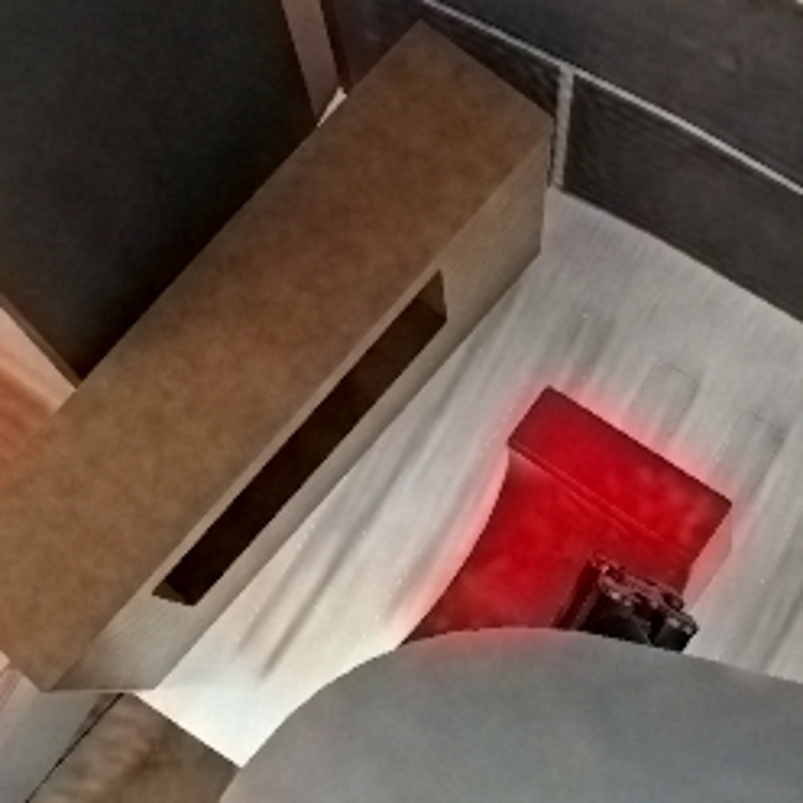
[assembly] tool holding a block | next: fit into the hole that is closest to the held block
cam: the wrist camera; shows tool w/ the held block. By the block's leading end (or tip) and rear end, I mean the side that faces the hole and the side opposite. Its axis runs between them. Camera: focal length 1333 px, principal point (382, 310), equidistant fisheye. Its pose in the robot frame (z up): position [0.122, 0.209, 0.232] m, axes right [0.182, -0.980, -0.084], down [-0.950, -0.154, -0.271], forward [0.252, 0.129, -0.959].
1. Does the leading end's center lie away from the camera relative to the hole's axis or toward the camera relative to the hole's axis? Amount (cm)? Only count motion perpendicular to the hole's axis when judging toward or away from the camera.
Unclear from this view: somewhere between 0.9 cm toward and 0.0 cm. A closer look or another angle would help.
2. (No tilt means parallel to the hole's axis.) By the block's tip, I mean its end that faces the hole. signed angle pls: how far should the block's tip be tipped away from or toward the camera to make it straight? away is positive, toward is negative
-12°
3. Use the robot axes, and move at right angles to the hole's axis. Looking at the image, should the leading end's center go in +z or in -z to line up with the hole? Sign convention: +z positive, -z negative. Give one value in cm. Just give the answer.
-0.6
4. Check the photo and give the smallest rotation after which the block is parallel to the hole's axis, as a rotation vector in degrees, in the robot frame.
[10, -6, -4]
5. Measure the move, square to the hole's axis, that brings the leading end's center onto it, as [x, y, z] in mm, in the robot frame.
[3.0, -1.8, -5.9]
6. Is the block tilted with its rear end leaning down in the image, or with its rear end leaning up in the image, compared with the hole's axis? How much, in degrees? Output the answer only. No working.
Up, 5 degrees
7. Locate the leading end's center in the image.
(434, 585)
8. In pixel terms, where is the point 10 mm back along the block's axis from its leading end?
(490, 625)
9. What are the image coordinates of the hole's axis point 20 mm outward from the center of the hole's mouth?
(410, 535)
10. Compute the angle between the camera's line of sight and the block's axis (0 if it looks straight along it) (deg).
74 degrees
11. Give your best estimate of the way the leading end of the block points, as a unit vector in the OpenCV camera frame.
[-0.76, -0.49, 0.42]
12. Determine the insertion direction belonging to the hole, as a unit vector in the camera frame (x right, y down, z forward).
[-0.75, -0.62, 0.24]
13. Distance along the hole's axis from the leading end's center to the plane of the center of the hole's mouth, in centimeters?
2.8 cm
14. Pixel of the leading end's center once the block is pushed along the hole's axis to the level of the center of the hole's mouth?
(288, 459)
